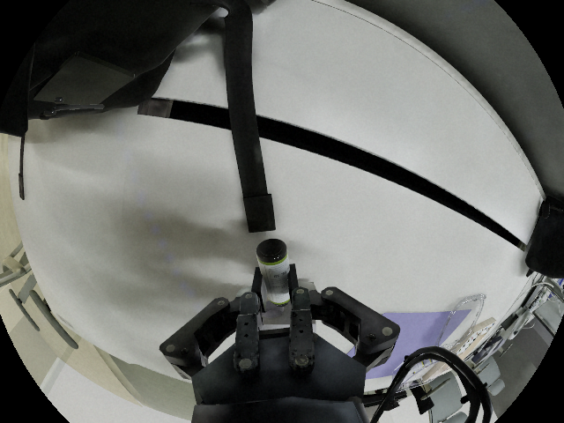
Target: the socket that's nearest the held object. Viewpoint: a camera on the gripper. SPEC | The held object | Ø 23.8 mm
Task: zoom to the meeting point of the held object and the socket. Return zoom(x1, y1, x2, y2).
zoom(230, 210, 350, 330)
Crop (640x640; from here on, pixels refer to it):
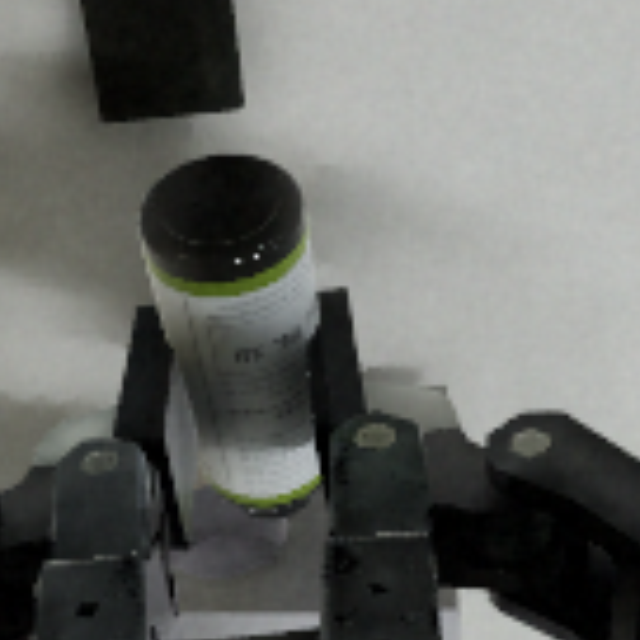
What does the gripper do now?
Swing the held object's back end 10° to the far side, pivoting on its leading end. Move the held object 10.9 mm left. Then guide it straight in.
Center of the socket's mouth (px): [221, 528]
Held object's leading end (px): [273, 483]
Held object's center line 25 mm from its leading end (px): [257, 400]
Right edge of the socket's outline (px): [287, 517]
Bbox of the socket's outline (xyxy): [156, 482, 287, 578]
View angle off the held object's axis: 35°
